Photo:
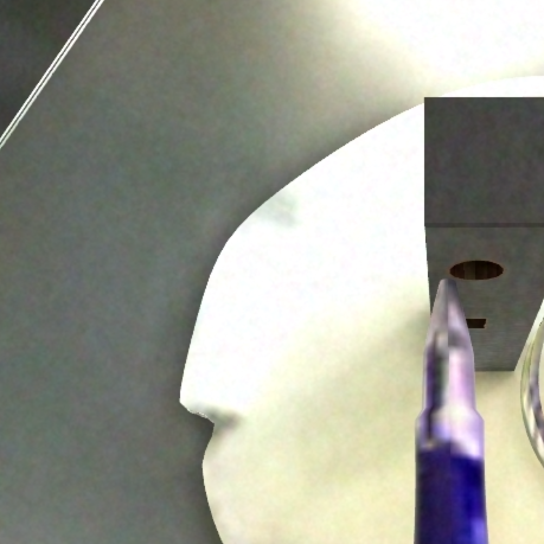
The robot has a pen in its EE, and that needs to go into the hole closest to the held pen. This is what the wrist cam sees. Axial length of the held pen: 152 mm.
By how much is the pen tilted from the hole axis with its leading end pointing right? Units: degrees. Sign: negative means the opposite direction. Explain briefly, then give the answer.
Leading end at [447, 281]
30 mm back along its center line: [450, 443]
If it were straight, that would be at [448, 444]
The difference has a component of 2.5 px right
At about 5.71 px/mm, that's 2.5 / 5.71 = 0.4 mm
Its back end leans asin(0.4 / 30) = 1° that way, so its leading end points left
=> -1

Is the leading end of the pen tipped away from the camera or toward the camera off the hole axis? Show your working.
Leading end at [447, 281]
30 mm back along its center line: [450, 443]
If it were straight, that would be at [448, 444]
The difference has a component of 1.2 px toward the camera
At about 0.81 px/mm, that's 1.2 / 0.81 = 1.5 mm
Its back end leans asin(1.5 / 30) = 3° that way, so its leading end points away from the camera
=> Away

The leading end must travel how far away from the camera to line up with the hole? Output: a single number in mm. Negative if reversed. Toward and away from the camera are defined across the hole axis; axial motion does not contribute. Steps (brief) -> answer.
Leading end at [447, 281], hole at [476, 271]
Gap along the axis ≈ 3.5 mm
Pushed straight in, it lands at [447, 263]
Its miss has a component of 8.6 px toward the camera
Scale that way ≈ 2.2 px/mm
Offset = 8.6 / 2.2 = 3.9 mm
=> 3.9

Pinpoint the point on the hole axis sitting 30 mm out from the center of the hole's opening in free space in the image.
[478, 428]
